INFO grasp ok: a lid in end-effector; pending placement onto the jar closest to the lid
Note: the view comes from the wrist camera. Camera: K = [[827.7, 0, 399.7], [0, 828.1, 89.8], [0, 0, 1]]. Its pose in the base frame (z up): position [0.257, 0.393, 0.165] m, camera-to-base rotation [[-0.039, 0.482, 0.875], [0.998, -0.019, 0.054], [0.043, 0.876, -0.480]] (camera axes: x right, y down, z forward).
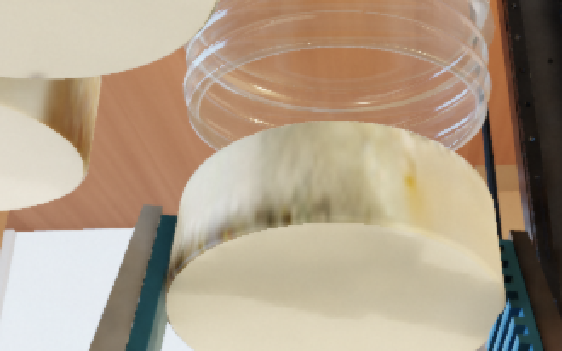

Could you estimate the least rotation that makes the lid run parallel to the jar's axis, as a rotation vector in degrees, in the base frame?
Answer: [-1, 14, 0]
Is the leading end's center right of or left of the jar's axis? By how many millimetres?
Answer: 0 mm
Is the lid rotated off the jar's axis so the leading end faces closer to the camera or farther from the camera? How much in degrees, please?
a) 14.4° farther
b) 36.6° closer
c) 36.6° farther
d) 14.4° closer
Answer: a
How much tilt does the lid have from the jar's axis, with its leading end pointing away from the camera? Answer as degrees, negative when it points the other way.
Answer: +14.4
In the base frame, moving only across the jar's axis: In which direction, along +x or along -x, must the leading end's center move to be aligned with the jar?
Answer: -x
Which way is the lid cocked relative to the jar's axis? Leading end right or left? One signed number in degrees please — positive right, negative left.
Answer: +1.5
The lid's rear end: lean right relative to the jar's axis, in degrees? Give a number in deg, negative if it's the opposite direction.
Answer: -1.5
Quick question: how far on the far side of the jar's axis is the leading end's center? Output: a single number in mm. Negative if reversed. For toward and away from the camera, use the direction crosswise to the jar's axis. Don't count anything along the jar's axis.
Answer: +17
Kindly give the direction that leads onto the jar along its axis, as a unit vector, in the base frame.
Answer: [0.00, 0.00, -1.00]
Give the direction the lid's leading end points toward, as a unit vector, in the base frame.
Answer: [0.25, 0.02, -0.97]
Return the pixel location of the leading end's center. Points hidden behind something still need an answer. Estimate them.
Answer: (338, 221)
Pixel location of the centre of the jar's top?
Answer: (339, 120)
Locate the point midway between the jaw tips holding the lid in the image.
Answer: (336, 255)
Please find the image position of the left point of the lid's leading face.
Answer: (181, 221)
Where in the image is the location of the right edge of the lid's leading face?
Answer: (492, 222)
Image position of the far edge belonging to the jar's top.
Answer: (339, 178)
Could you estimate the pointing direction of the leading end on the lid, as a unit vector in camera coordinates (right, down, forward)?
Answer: [-0.03, -0.73, 0.68]
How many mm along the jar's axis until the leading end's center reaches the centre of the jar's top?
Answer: 14 mm
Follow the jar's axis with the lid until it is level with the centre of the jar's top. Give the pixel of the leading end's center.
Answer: (338, 157)
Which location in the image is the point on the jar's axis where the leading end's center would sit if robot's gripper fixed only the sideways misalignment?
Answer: (339, 189)
